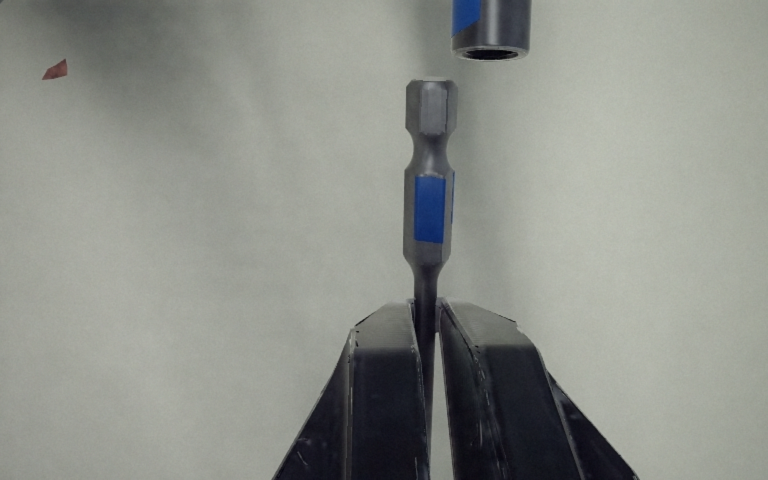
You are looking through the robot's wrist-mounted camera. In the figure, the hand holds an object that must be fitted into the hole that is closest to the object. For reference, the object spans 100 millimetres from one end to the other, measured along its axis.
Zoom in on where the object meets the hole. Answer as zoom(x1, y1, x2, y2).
zoom(260, 0, 560, 300)
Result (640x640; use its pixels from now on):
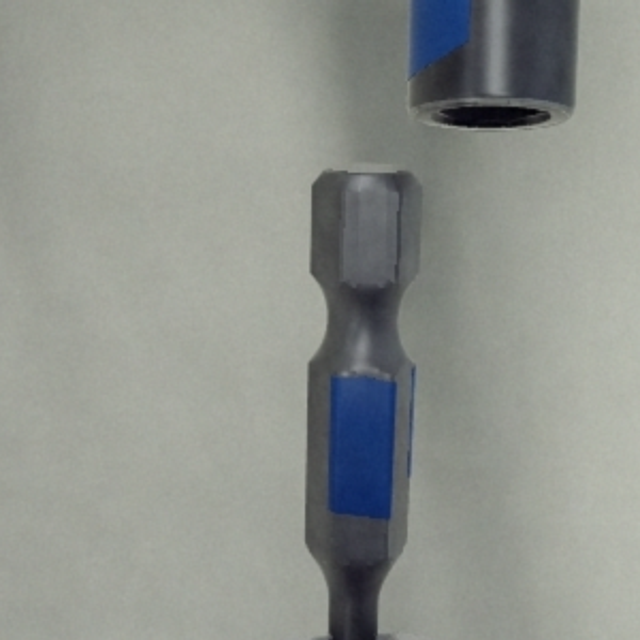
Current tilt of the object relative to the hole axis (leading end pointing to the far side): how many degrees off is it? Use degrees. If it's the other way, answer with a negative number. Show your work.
If it were straight, the object would be seen about 82° from end-on
It's seen about 97° from end-on
Its tail end leans 97 - 82 = 15° to the far side, so its leading end points to the near side
Final answer: -15
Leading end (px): (367, 167)
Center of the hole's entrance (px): (490, 117)
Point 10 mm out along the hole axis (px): (484, 281)
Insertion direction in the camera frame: [0.03, -1.00, -0.08]
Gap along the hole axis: 2.9 mm
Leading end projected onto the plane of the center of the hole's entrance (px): (369, 121)
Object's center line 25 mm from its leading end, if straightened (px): (355, 559)
